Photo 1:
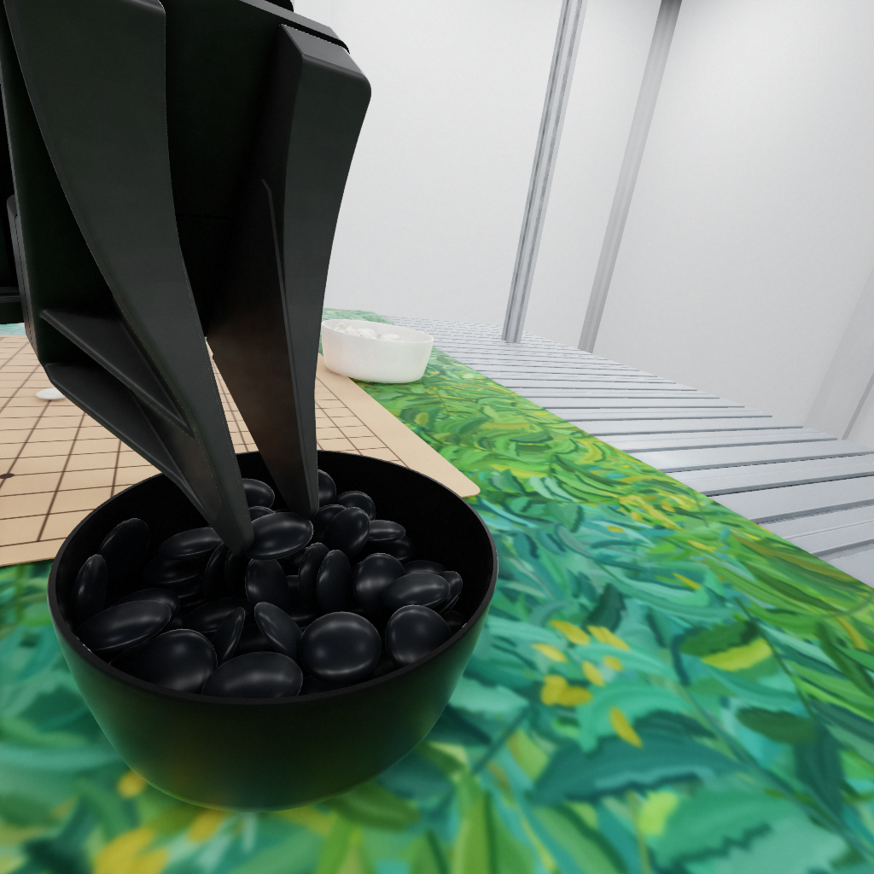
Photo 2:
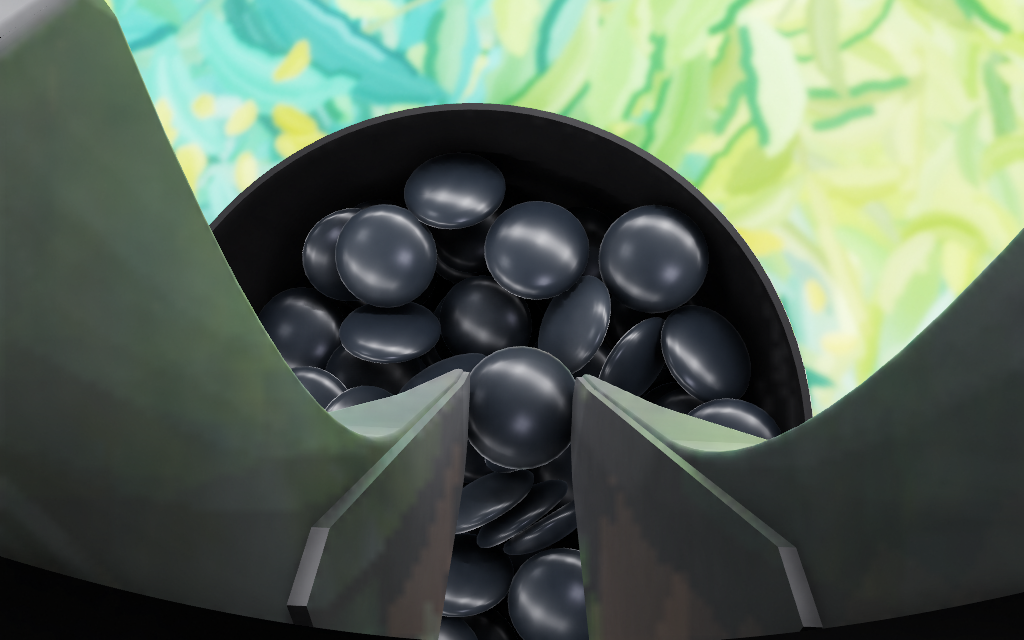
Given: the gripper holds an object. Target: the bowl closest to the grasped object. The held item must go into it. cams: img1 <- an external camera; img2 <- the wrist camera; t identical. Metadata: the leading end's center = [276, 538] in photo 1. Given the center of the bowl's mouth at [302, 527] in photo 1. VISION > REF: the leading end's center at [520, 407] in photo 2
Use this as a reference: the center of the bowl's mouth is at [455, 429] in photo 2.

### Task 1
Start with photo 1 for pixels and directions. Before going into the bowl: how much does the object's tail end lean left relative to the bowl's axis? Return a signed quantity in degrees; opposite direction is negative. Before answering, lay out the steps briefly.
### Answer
Leading end at [276, 538]
10 mm back along its center line: [271, 511]
If it were straight, that would be at [276, 510]
The difference has a component of 5.4 px left
At about 3.61 px/mm, that's 5.4 / 3.61 = 1.5 mm
Its tail end leans asin(1.5 / 10) = 9° that way, so its leading end points right
=> 9

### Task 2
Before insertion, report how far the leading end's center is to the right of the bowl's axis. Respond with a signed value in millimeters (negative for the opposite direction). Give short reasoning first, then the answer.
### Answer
Leading end at [276, 538], bowl at [302, 527]
Gap along the axis ≈ 3.0 mm
Pushed straight in, it lands at [276, 547]
Its miss has a component of 25.3 px left
Scale that way ≈ 3.32 px/mm
Offset = 25.3 / 3.32 = 7.6 mm
=> -7.6

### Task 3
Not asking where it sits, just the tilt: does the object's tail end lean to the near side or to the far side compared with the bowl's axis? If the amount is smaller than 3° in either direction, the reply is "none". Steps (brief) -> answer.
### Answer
If it were straight, the object would be seen about 56° from end-on
It's seen about 55° from end-on
Its tail end leans 56 - 55 = 1° to the near side, so its leading end points to the far side
=> none

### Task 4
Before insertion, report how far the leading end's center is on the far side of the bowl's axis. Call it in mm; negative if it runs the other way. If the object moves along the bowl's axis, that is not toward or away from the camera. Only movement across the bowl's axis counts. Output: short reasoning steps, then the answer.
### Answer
Leading end at [276, 538], bowl at [302, 527]
Gap along the axis ≈ 3.0 mm
Pushed straight in, it lands at [276, 547]
Its miss has a component of 18.4 px to the near side
Scale that way ≈ 1.8 px/mm
Offset = 18.4 / 1.8 = 10.2 mm
=> -10.2
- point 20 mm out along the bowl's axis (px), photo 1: [304, 473]
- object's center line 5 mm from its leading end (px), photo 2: [522, 407]
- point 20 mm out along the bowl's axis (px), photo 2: [436, 426]
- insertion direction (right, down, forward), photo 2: [0.08, 0.17, 0.98]
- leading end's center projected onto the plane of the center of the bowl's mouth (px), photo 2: [521, 408]

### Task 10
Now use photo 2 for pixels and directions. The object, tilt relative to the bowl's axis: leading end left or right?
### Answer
left

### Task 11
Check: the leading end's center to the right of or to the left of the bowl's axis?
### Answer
right
